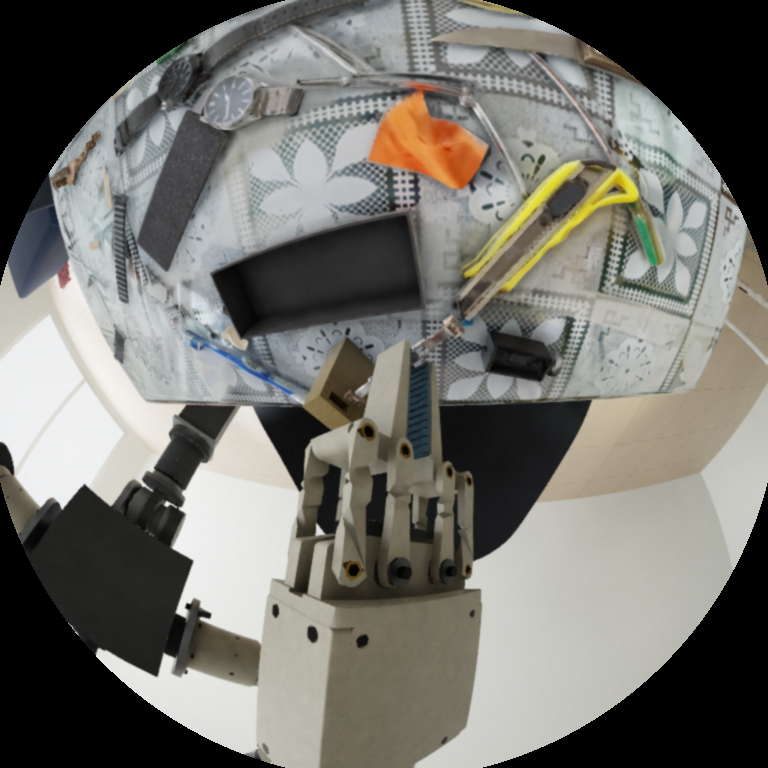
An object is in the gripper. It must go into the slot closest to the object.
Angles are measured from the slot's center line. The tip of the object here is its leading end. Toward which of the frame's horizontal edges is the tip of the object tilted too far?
Toward the bottom edge

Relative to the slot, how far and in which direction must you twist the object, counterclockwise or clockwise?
Twist it 13° clockwise.

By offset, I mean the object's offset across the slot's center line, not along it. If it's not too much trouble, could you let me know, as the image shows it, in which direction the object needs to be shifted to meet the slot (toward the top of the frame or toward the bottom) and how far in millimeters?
Toward the top of the frame, 3 mm

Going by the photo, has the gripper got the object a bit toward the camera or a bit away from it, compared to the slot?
A bit toward the camera, 2 mm.

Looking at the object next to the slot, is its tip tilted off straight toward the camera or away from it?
Its tip is tilted off toward the camera.

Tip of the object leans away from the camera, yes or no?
No
